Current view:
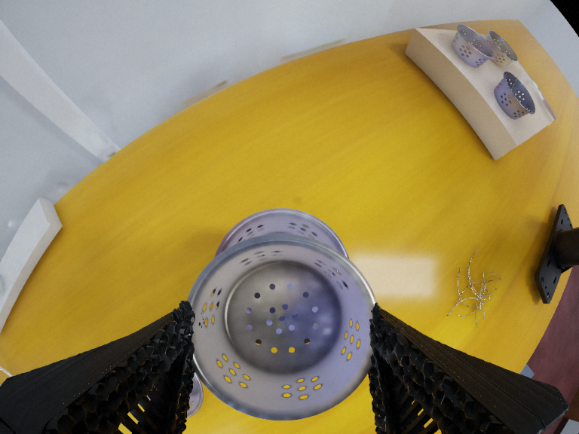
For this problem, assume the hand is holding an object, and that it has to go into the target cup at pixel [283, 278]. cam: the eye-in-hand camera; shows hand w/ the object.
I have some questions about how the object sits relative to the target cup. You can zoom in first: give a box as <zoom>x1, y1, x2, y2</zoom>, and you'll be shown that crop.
<zoom>150, 134, 450, 434</zoom>
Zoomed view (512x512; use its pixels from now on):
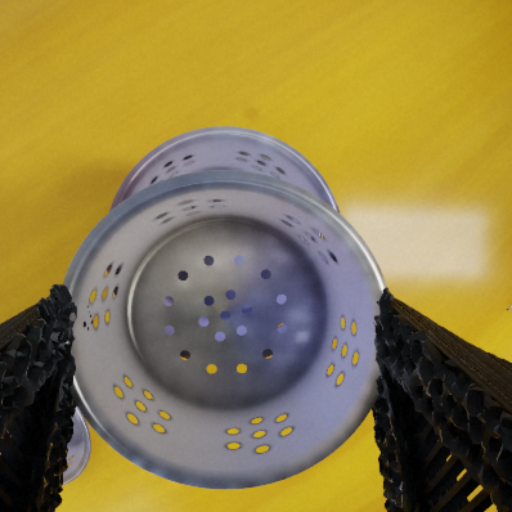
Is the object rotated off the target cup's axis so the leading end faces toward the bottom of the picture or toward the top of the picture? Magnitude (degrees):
2° down
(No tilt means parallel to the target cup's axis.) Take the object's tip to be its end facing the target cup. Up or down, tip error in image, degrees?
Down 2°
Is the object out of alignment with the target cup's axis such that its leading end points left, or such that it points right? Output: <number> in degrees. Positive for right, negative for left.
4
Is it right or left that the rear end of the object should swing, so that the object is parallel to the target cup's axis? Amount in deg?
4° right
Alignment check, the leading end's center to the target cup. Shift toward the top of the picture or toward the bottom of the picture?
Up
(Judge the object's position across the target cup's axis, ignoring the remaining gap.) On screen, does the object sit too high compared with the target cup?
No
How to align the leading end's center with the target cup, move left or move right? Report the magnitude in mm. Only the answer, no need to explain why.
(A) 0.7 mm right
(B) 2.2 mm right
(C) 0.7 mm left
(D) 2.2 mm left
A
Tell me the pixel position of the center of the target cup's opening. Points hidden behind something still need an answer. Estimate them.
(227, 246)
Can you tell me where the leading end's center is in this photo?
(225, 315)
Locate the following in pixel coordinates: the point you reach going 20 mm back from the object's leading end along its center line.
(224, 328)
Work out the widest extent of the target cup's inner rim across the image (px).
222
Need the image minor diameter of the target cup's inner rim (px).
218
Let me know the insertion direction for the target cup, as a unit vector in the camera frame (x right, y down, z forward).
[-0.08, 0.21, 0.97]
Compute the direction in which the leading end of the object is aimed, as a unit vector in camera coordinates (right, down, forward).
[-0.02, 0.24, 0.97]
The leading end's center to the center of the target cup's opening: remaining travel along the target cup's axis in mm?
Can't tell exactly when looking along the axis: probably 0 to 7 mm. A look from the side would help.
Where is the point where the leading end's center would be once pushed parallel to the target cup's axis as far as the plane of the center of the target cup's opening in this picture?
(224, 313)
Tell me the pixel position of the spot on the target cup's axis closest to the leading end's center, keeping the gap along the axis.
(227, 246)
